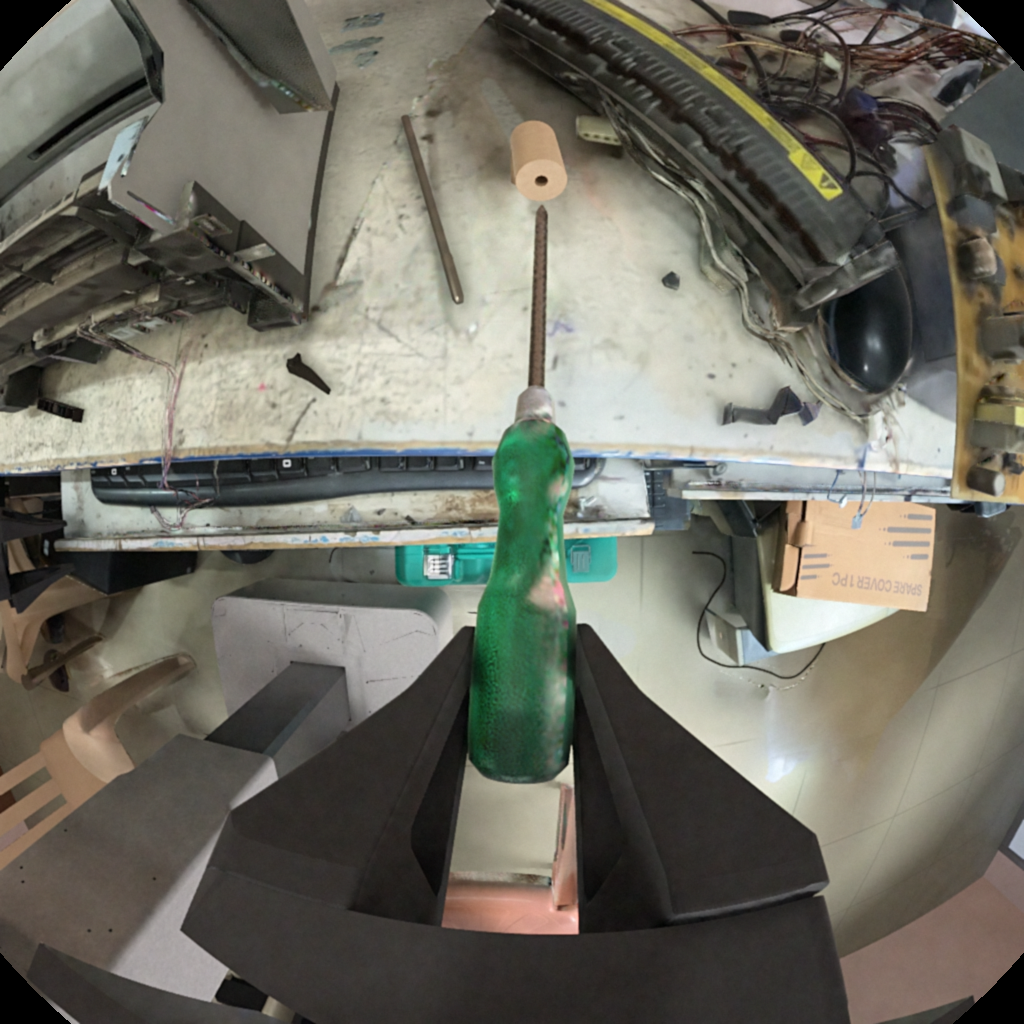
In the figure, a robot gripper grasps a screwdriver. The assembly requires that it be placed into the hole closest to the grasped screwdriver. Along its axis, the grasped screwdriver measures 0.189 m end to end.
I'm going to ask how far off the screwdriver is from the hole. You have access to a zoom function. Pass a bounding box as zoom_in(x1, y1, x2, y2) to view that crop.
zoom_in(480, 160, 600, 280)
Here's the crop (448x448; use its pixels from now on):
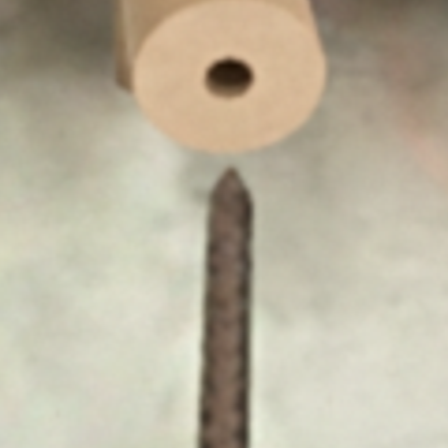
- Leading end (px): (230, 172)
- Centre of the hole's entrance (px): (229, 78)
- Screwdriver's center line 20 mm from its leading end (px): (228, 282)
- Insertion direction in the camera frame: [-0.05, -0.94, 0.33]
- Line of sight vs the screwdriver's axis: 34°
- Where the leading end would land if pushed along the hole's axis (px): (213, 75)
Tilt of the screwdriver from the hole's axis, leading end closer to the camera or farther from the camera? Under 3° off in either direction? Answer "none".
none
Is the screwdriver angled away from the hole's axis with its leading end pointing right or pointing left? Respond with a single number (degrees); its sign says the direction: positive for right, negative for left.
6
